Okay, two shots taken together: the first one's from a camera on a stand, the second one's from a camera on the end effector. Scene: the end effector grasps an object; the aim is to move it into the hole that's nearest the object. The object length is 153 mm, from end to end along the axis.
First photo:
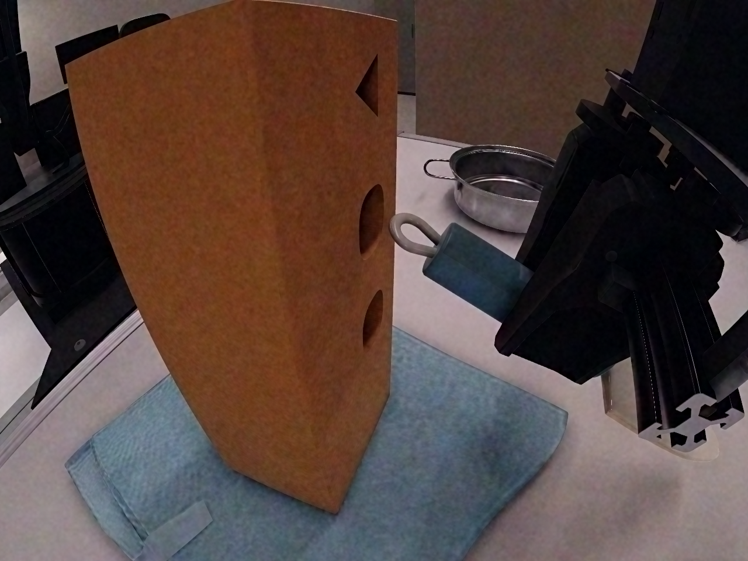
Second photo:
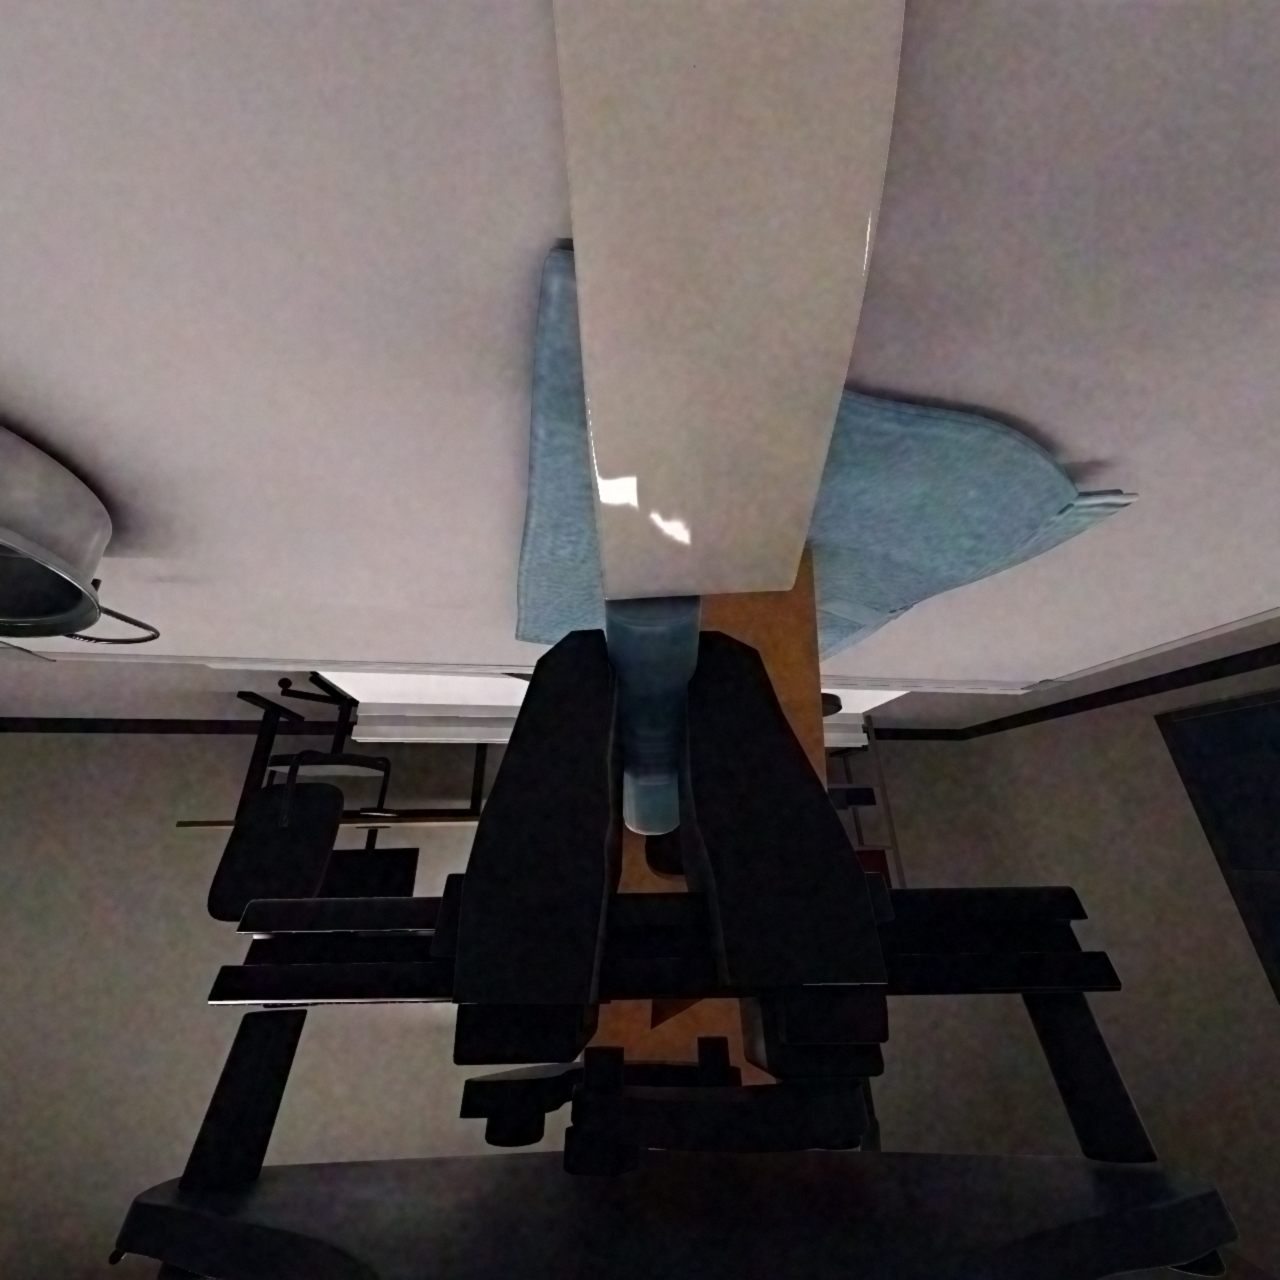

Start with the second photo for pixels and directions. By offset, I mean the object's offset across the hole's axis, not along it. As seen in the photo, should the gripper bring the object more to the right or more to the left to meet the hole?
It should bring it more to the right.
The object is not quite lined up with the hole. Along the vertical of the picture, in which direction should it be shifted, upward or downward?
Downward
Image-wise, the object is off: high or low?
High
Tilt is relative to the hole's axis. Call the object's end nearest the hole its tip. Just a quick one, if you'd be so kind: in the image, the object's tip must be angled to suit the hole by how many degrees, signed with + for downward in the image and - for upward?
-26°
